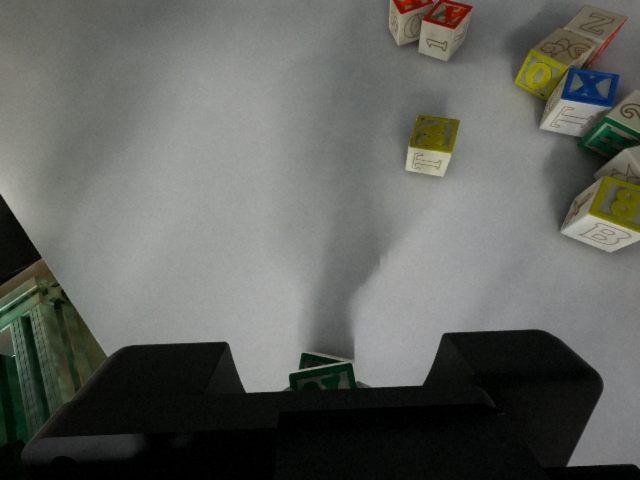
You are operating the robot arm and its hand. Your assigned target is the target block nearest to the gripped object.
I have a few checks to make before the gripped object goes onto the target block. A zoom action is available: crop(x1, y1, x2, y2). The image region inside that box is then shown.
crop(250, 290, 410, 450)
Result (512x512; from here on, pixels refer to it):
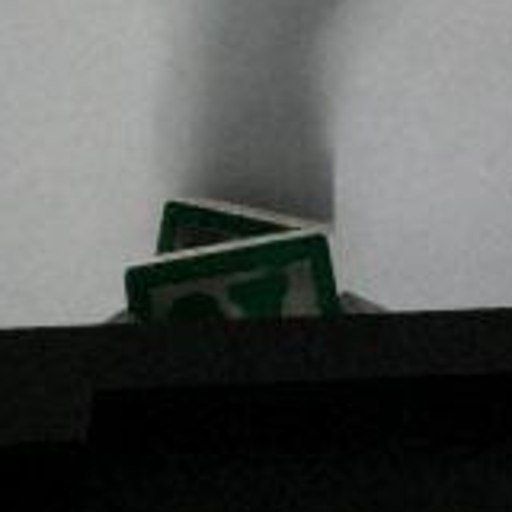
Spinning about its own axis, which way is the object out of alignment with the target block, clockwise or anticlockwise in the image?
It's out anticlockwise.
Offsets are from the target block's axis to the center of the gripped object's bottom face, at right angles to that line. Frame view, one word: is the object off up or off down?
down
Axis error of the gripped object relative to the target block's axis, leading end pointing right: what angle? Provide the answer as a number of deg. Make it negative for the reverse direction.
-11
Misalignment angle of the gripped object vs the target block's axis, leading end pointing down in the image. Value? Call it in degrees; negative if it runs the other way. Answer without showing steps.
1
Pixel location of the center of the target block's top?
(227, 304)
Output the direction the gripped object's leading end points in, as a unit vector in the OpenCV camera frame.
[0.00, 0.37, 0.93]
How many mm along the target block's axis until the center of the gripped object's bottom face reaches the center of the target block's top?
Hard to tell when looking along the axis: about 1 to 20 mm. A side view would settle it.
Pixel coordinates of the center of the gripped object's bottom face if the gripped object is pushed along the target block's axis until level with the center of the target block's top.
(244, 333)
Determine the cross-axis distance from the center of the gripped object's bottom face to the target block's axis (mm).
5.4 mm
